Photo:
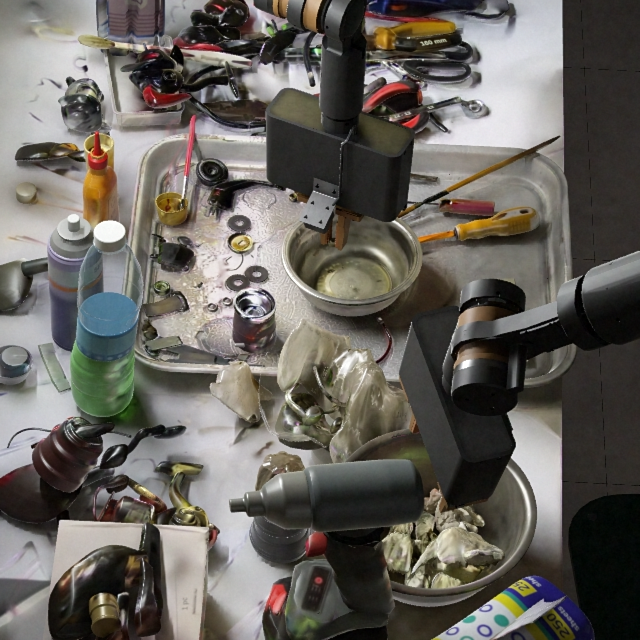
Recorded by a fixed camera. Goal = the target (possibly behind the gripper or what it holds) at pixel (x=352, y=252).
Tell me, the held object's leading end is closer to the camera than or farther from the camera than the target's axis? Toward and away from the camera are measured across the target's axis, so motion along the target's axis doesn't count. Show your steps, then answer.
Leading end at (333, 243), target at (352, 252)
Gap along the axis ≈ 3.0 mm
Pushed straight in, it lands at (332, 246)
Its miss has a component of 5.5 px farther from the camera
Scale that way ≈ 0.7 px/mm
Offset = 5.5 / 0.7 = 7.9 mm
Final answer: farther
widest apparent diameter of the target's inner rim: 129 px
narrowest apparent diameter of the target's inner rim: 91 px
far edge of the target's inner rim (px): (354, 207)
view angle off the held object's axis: 47°
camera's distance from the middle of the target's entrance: 257.2 cm
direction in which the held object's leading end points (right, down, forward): [-0.04, 0.71, 0.70]
